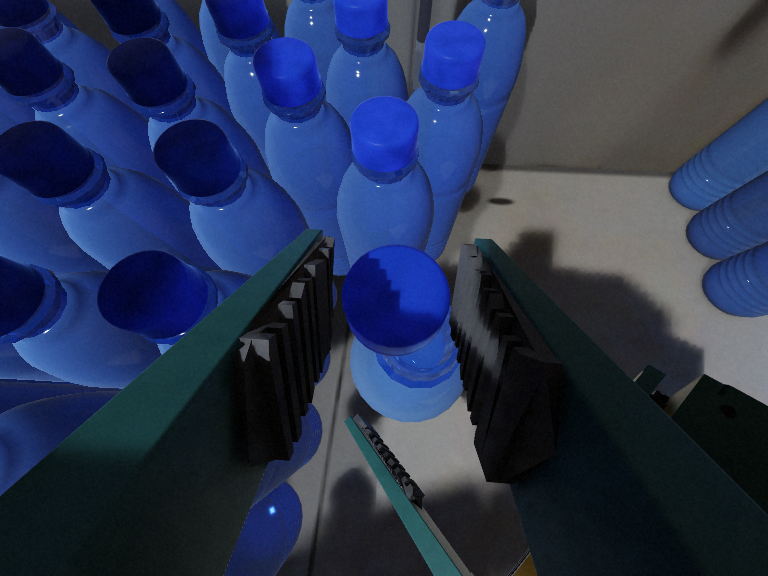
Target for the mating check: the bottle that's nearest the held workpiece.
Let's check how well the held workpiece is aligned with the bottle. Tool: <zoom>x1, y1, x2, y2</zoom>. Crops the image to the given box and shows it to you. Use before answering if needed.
<zoom>280, 200, 500, 420</zoom>
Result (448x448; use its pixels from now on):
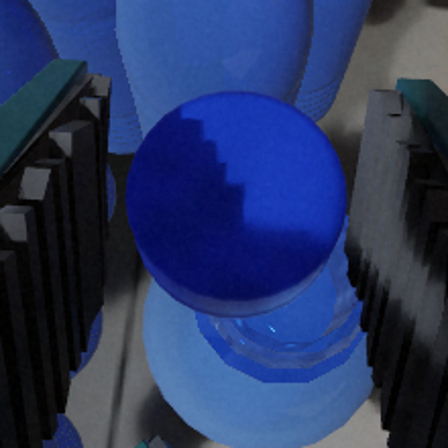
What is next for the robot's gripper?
Shift the held workpiece 8.6 mm to the right and 6.8 mm toward the bottom of the picture. Then guide it straight on.
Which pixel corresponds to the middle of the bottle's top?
(292,268)
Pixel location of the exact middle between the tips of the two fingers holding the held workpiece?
(235,164)
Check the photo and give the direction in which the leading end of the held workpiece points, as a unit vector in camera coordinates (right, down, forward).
[0.01, 0.35, 0.94]
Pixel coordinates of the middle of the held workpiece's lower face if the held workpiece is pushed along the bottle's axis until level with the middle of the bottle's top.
(233,224)
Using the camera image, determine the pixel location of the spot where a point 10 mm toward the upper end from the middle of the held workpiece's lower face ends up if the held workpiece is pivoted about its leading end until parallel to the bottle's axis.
(236,195)
